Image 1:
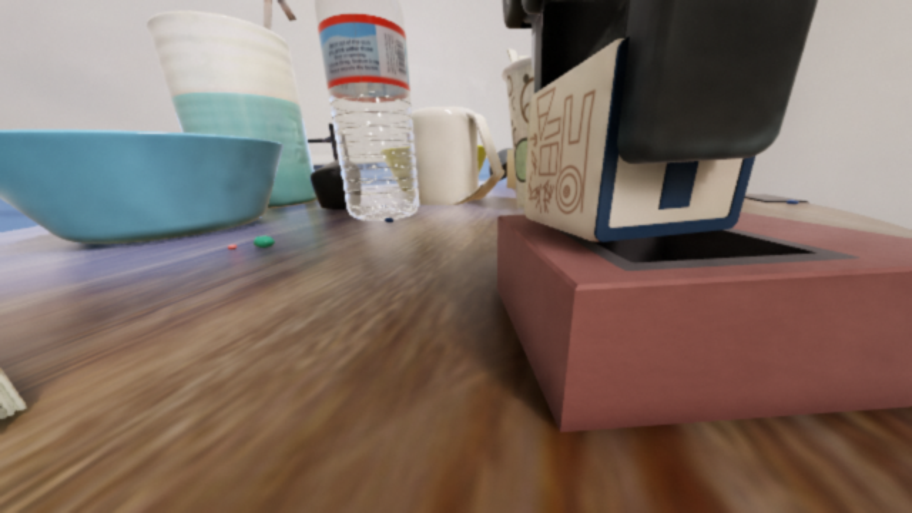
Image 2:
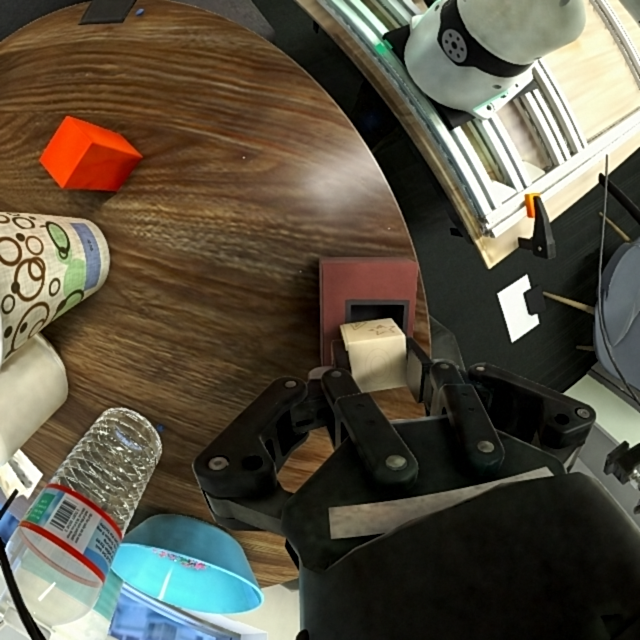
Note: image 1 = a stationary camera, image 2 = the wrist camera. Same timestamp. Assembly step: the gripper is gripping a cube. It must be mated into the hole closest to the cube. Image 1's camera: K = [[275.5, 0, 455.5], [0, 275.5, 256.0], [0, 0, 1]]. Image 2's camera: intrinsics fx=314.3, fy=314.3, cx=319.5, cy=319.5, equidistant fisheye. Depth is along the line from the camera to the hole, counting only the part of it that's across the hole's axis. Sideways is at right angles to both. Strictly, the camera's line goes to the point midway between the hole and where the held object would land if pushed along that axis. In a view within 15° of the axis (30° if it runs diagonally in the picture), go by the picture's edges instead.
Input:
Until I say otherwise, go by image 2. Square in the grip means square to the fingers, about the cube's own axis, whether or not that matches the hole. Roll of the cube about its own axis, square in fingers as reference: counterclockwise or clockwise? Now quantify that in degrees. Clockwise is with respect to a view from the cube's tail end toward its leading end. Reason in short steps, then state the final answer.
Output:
Across its leading end, its midline runs from (343, 348) to (393, 339)
Square in the fingers, that would run from (342, 345) to (393, 342)
So it's rolled about 7° counterclockwise
Answer: counterclockwise, 7°
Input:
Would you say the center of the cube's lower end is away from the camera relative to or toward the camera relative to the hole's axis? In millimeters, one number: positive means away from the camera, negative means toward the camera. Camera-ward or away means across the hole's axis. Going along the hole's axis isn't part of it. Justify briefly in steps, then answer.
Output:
Image 2: leading end at (368, 344), hole at (376, 330)
Image 1: leading end at (609, 222), hole at (656, 234)
Let g be the gap along the axis, d the offset away from image 2's camera, and s the offset to the right in image 2
s ≈ -8.2 mm
In image 2 it looks 4.2 mm out along the axis: 0.42 g + 0.91 d + 0.05 s = 4.2
In image 1 it looks 1.7 mm out along the axis: 0.98 g - 0.2 d - 0.08 s = 1.7
Solving: g = 1.9 mm, d = 4.2 mm
Answer: 4.2
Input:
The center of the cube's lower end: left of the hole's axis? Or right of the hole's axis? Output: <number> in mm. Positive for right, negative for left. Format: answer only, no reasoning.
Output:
-8.2
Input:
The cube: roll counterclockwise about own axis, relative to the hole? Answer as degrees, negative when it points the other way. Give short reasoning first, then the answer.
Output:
Across its leading end, its midline runs from (343, 348) to (393, 339)
Matched to the hole, that would run from (342, 344) to (393, 343)
So it's rolled about 8° counterclockwise
Answer: 8
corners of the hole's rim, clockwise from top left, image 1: (555, 223), (670, 217), (823, 252), (633, 263)
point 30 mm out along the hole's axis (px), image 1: (687, 74)
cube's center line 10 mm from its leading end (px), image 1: (614, 177)
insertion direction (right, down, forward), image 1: [0.04, 0.95, 0.31]
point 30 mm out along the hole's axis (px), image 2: (390, 351)
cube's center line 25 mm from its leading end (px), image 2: (376, 363)
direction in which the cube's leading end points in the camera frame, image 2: [-0.03, -0.33, 0.94]
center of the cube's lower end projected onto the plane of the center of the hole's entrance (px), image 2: (368, 342)
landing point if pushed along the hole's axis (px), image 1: (608, 231)
